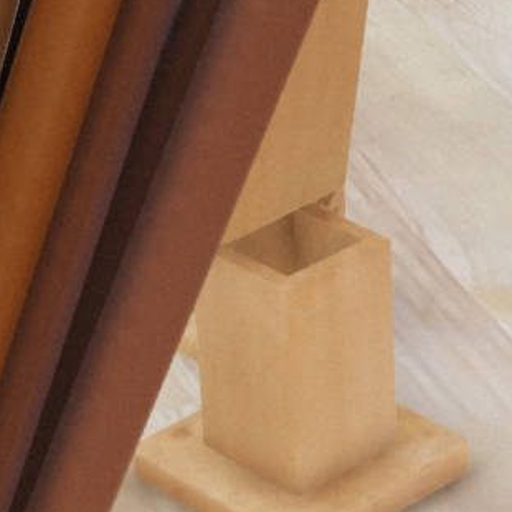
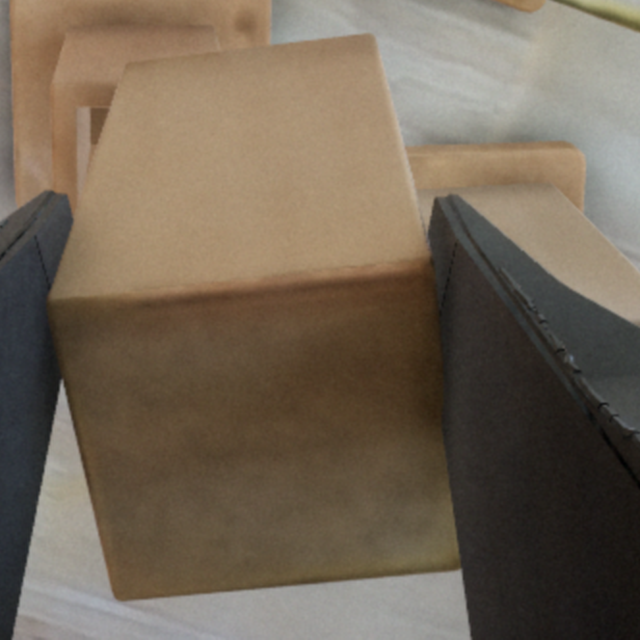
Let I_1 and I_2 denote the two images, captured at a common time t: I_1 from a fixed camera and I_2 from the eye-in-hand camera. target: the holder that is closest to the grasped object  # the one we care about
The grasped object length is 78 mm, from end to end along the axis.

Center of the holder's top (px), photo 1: (290, 239)
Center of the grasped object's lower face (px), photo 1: (212, 179)
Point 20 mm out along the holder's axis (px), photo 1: (286, 155)
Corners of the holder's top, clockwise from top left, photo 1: (186, 241), (293, 191), (394, 238), (287, 291)
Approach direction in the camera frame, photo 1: [0.03, 0.87, 0.50]
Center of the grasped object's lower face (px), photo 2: (265, 163)
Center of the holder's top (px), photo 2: (141, 167)
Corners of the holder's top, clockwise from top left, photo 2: (48, 82), (232, 80), (230, 248), (53, 251)
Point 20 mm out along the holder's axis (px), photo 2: (141, 205)
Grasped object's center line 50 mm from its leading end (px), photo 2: (265, 315)
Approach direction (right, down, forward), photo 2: [-0.08, -0.24, 0.97]
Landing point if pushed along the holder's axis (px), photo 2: (261, 149)
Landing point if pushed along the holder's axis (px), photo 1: (214, 213)
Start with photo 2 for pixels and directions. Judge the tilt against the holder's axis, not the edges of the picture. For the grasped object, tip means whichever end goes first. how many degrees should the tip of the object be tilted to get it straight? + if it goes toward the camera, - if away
-5°
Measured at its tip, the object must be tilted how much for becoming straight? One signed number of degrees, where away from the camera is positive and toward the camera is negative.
+5°
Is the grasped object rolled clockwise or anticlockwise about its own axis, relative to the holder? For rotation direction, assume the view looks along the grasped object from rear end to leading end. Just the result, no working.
Anticlockwise
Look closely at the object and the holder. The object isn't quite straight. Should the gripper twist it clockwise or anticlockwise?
clockwise
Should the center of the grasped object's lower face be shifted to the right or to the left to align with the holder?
Left
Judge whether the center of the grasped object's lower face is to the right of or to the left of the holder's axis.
Right
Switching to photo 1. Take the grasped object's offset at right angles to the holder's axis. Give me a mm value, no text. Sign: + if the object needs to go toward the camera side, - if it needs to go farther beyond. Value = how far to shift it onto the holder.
14.2
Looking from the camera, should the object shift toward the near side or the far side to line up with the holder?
Near side
